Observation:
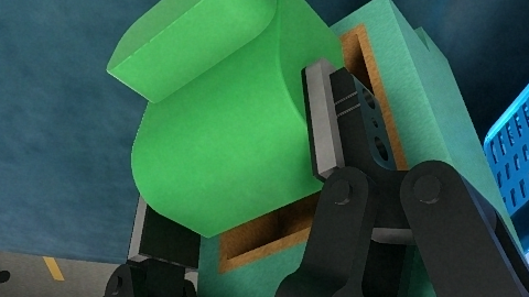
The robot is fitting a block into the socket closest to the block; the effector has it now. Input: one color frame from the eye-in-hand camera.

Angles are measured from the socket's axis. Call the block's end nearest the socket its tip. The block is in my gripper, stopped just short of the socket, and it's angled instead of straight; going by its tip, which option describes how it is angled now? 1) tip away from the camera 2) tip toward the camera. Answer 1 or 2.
2

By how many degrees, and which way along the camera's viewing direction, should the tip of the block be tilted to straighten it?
5° away from the camera

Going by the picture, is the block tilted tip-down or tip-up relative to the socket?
tip-down

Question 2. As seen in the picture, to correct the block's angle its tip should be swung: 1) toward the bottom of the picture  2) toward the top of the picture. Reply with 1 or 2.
2

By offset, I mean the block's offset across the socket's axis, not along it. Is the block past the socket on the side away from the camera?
Yes
